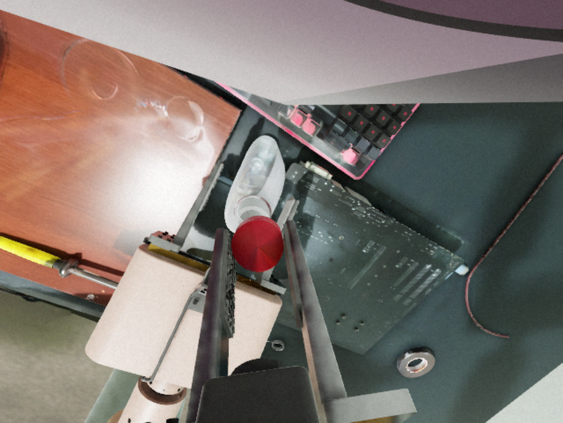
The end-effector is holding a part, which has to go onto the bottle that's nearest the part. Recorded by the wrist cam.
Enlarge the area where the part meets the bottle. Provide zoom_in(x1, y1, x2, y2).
zoom_in(200, 170, 310, 280)
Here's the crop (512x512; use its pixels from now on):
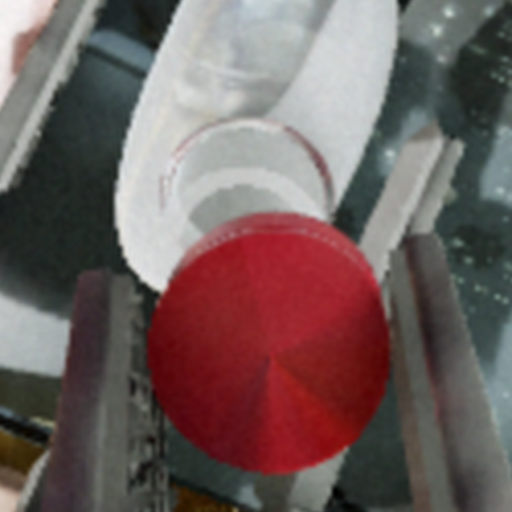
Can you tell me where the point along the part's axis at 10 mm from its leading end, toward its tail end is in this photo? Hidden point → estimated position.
(272, 340)
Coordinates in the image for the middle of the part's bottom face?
(274, 323)
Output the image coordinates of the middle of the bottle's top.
(244, 243)
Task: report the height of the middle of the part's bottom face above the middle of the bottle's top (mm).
25
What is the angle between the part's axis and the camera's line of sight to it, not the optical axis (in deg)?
12
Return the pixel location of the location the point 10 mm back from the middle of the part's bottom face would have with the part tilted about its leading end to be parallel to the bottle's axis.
(273, 361)
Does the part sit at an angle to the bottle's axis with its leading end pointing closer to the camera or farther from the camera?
farther
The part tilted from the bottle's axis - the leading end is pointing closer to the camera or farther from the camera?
farther
